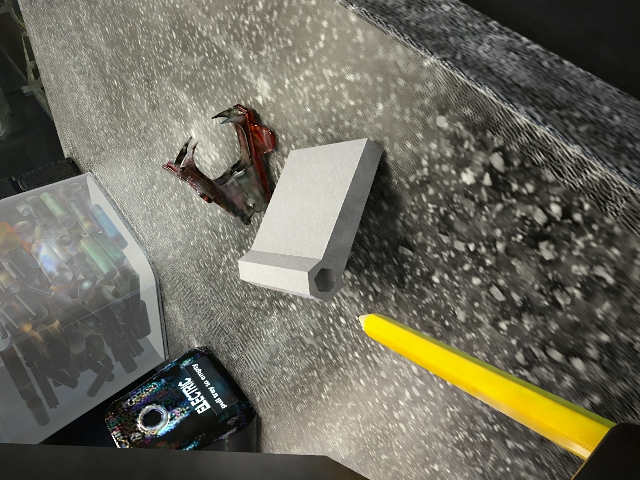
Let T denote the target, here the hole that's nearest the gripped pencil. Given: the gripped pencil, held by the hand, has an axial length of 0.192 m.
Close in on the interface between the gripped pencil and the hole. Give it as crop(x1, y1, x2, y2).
crop(250, 190, 460, 400)
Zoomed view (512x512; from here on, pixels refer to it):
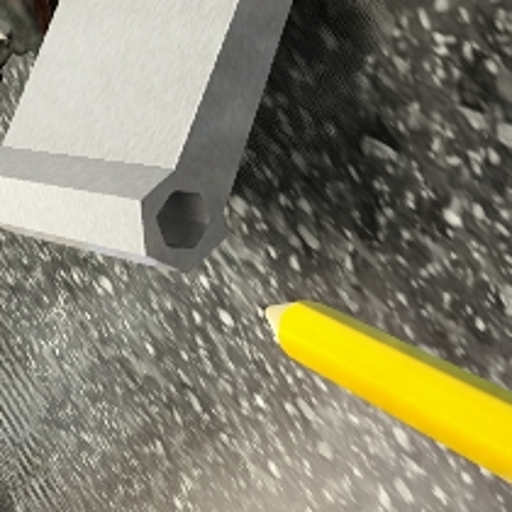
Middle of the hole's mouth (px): [183, 219]
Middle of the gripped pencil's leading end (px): [262, 307]
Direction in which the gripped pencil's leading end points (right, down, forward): [-0.31, -0.08, 0.95]
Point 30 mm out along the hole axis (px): [306, 242]
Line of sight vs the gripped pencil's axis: 24°
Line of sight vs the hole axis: 32°
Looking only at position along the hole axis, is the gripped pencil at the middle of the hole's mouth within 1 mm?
No
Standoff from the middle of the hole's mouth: 25.0 mm
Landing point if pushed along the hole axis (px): [163, 282]
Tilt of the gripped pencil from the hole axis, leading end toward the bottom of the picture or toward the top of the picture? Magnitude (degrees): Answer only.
5° up
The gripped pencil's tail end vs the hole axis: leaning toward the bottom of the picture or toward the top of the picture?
Down
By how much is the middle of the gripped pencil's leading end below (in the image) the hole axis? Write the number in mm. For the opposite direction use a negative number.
9.2
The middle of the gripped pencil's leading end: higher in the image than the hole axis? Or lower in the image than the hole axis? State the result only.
Lower
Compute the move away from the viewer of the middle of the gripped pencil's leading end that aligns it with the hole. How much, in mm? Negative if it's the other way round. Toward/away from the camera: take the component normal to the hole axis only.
1.0
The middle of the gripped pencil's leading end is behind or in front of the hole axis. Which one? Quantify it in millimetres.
1.0 mm in front
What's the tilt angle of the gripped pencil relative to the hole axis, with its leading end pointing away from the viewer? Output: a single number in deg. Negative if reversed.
11
